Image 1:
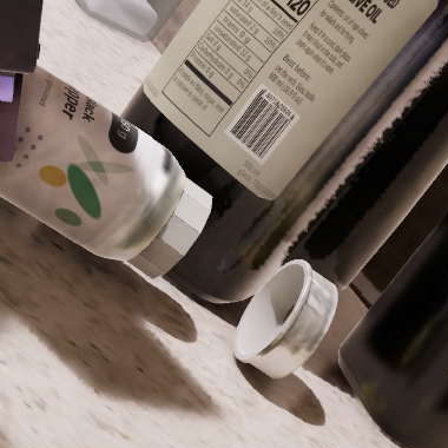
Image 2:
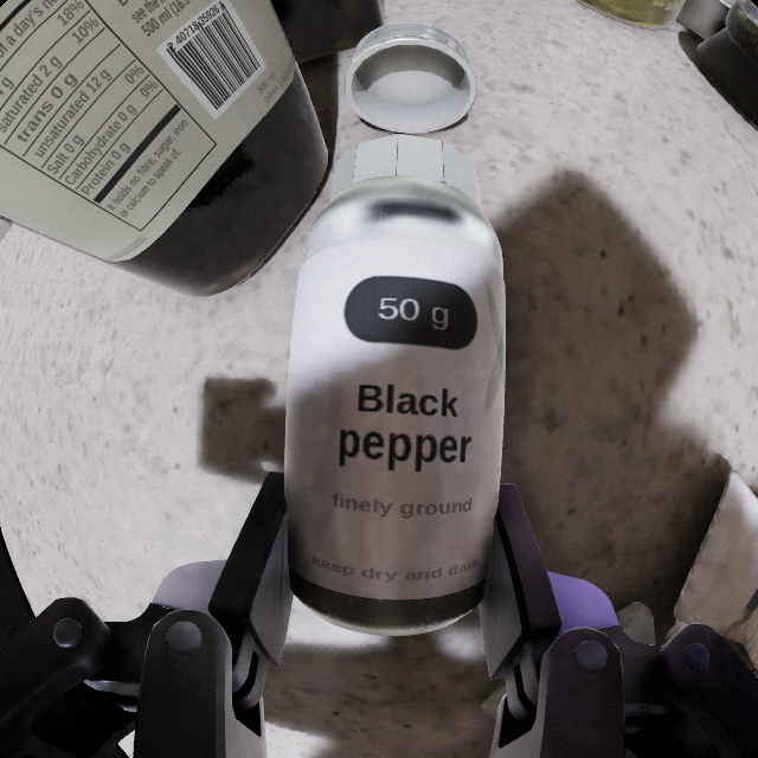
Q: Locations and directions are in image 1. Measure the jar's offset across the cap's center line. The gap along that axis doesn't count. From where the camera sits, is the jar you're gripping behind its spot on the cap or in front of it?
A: Behind
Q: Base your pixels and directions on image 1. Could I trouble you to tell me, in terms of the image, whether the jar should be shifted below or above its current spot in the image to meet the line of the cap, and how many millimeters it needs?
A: Below, 2.7 mm
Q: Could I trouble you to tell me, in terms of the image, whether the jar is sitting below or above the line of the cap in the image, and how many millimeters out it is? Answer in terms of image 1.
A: Above, 2.7 mm
